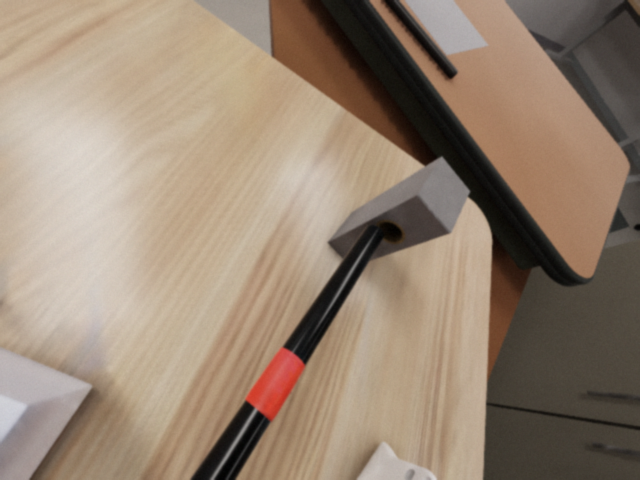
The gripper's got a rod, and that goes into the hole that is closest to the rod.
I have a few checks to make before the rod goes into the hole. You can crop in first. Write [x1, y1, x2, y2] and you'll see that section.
[320, 200, 420, 300]
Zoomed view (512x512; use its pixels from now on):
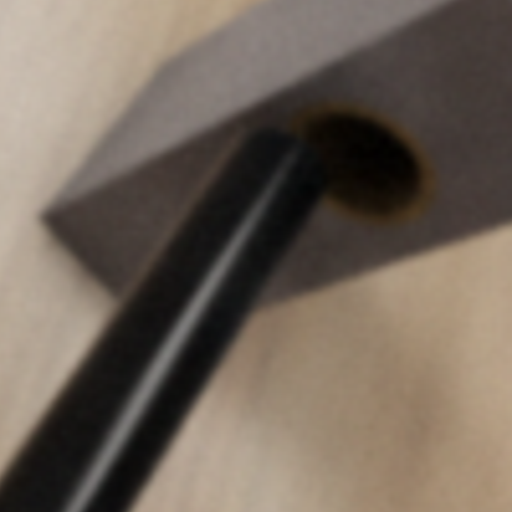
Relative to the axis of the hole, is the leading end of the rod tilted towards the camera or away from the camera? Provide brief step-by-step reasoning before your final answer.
If it were straight, the rod would be seen about 50° from end-on
It's seen about 46° from end-on
Its rear end leans 50 - 46 = 4° towards the camera, so its leading end points away from the camera
So: away
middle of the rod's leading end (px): (281, 163)
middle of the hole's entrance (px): (358, 165)
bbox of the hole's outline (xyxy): [296, 113, 421, 214]
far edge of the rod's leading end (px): (262, 193)
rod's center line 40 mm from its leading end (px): (106, 429)
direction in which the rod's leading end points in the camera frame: [0.52, -0.63, 0.58]
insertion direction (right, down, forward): [0.54, -0.65, 0.54]
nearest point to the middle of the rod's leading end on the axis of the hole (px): (337, 197)
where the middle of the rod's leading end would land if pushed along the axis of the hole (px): (303, 131)
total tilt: 3°
